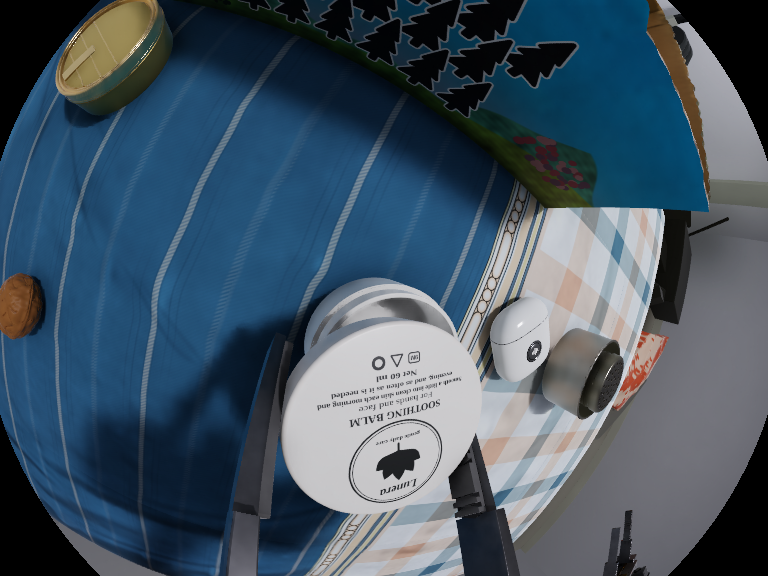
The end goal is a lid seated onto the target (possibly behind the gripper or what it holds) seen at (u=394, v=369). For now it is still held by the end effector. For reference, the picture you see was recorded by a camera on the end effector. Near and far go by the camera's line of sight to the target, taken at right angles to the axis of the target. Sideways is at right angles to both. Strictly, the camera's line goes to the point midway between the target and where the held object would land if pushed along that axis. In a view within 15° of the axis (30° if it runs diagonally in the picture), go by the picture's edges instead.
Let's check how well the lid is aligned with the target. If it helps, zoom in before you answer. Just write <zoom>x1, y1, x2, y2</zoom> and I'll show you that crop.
<zoom>120, 180, 500, 560</zoom>
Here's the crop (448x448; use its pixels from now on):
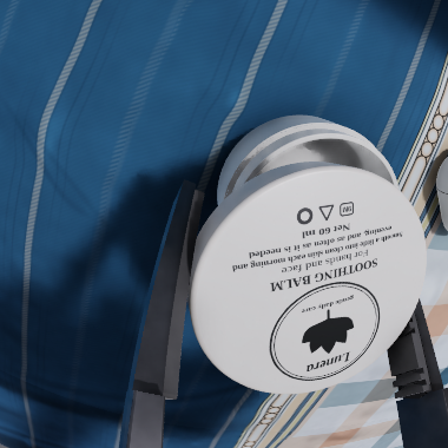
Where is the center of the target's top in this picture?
x=323, y=223
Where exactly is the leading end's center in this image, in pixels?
x=309, y=279
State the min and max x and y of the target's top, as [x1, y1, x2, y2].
[231, 134, 400, 296]
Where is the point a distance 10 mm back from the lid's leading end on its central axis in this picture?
x=324, y=294
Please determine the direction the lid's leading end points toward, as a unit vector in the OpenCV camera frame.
[-0.41, 0.01, 0.91]
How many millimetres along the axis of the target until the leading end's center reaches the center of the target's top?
22.1 mm
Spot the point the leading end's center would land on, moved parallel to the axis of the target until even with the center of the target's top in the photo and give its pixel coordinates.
x=287, y=244
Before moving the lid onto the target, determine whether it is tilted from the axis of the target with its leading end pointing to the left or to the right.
left
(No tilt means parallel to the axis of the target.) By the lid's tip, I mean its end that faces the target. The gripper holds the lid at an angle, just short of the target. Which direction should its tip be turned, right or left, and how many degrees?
Right, 9 degrees
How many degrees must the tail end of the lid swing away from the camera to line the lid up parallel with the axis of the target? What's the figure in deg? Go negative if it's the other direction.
6
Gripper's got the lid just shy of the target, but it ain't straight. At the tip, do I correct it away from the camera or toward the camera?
Toward
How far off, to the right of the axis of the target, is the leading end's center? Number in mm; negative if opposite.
-14.2
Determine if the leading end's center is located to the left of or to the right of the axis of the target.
left
